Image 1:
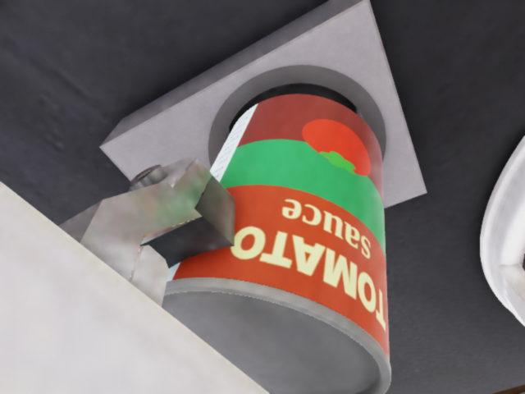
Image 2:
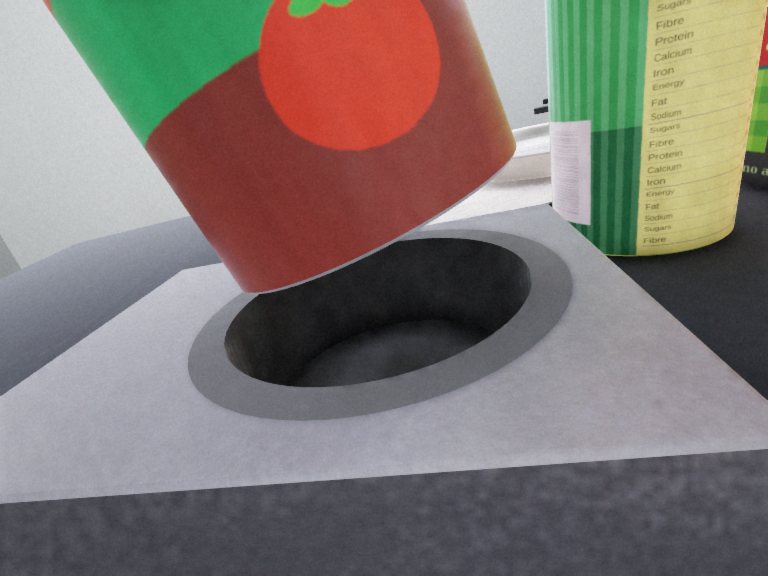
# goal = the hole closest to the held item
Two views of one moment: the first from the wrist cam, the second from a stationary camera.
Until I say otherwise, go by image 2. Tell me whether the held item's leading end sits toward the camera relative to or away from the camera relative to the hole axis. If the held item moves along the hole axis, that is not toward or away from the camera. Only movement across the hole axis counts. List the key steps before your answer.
Image 2: leading end at (372, 212), hole at (374, 290)
Image 1: leading end at (301, 164), hole at (296, 155)
Let g be the gap along the axis, d the offset away from image 2's camera, and s the offset to the right in image 2
s ≈ 3.7 mm
In image 2 it looks 16.7 mm out along the axis: 0.92 g + 0.39 d - 0.01 s = 16.7
In image 1 it looks 4.1 mm out along the axis: 0.5 g - 0.75 d - 0.42 s = 4.1
Solving: g = 16.7 mm, d = 3.6 mm
So: away
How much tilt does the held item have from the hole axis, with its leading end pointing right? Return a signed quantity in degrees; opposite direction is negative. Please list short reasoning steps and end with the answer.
Leading end at (372, 212)
30 mm back along its center line: (300, 73)
If it were straight, that would be at (336, 57)
The difference has a component of 38.4 px left
At about 5.26 px/mm, that's 38.4 / 5.26 = 7.3 mm
Its rear end leans asin(7.3 / 30) = 14° that way, so its leading end points right
So: 14
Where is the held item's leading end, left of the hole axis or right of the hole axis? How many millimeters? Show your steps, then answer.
Leading end at (372, 212), hole at (374, 290)
Gap along the axis ≈ 16.6 mm
Pushed straight in, it lands at (388, 281)
Its miss has a component of 16.2 px right
Scale that way ≈ 4.36 px/mm
Offset = 16.2 / 4.36 = 3.7 mm
So: 3.7 mm right
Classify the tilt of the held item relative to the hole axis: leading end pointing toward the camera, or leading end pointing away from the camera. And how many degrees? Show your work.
If it were straight, the held item would be seen about 78° from end-on
It's seen about 80° from end-on
Its rear end leans 80 - 78 = 2° away from the camera, so its leading end points toward the camera
So: 2° toward
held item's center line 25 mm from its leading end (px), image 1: (291, 206)
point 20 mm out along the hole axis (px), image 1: (299, 179)
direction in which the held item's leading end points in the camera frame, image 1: [0.23, -0.67, 0.70]
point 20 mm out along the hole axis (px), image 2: (352, 204)
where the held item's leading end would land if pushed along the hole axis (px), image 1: (298, 145)
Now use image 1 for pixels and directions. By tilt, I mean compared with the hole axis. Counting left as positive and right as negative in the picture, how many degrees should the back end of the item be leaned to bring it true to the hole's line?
-14°
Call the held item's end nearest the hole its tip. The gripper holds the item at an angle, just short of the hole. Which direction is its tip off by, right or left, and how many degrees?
Right, 14 degrees
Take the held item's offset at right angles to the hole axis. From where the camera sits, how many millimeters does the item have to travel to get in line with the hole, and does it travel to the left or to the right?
1.5 mm, to the left
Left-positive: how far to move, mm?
1.5 mm
